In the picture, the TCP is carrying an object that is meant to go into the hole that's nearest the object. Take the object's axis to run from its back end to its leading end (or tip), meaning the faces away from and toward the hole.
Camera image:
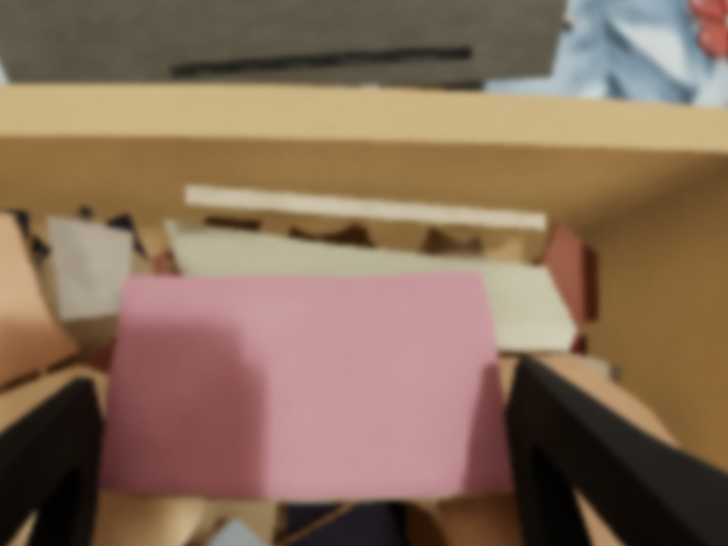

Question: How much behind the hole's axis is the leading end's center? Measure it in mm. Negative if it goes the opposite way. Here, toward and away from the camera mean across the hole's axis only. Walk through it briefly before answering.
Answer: Leading end at (302, 278), hole at (319, 61)
Gap along the axis ≈ 52.7 mm
Pushed straight in, it lands at (300, 84)
Its miss has a component of 22.9 px away from the viewer
Scale that way ≈ 3.14 px/mm
Offset = 22.9 / 3.14 = 7.3 mm
Answer: 7.3
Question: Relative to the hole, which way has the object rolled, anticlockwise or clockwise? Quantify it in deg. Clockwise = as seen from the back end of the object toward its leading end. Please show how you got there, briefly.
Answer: Across its leading end, its midline runs from (127, 279) to (478, 273)
Matched to the hole, that would run from (129, 284) to (480, 268)
So it's rolled about 4° clockwise
Answer: clockwise, 4 degrees
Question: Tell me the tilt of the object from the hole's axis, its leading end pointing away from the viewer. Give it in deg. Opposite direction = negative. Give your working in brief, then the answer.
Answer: If it were straight, the object would be seen about 60° from end-on
It's seen about 61° from end-on
Its back end leans 61 - 60 = 1° away from the viewer, so its leading end points toward the viewer
Answer: -1
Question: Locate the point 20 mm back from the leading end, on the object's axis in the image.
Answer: (303, 376)
